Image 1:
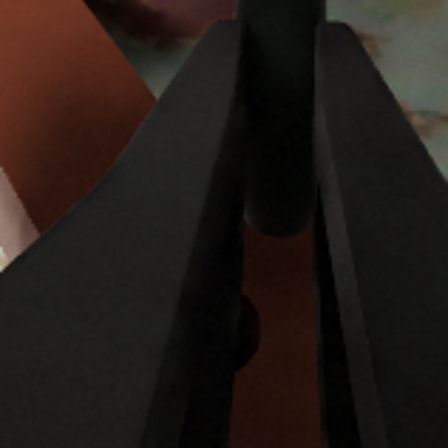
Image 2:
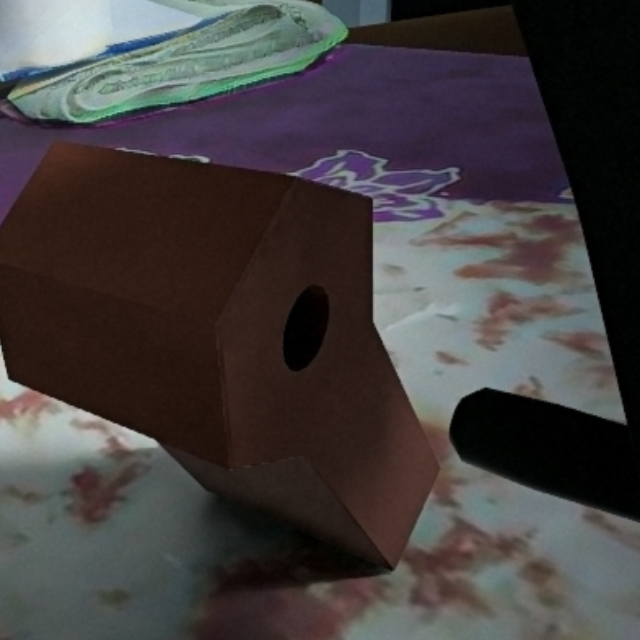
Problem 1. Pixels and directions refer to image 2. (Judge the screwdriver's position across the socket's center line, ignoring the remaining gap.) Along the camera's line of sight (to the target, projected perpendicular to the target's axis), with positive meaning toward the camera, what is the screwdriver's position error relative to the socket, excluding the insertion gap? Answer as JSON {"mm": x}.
{"mm": 6.1}

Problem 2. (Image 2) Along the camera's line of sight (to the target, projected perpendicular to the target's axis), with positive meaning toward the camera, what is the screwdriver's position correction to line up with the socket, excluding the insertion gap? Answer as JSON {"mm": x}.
{"mm": -6.1}

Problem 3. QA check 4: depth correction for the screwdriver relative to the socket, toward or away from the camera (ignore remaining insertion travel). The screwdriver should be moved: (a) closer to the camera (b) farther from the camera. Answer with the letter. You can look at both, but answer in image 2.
b

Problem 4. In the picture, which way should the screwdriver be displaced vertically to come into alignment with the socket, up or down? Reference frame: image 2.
Up
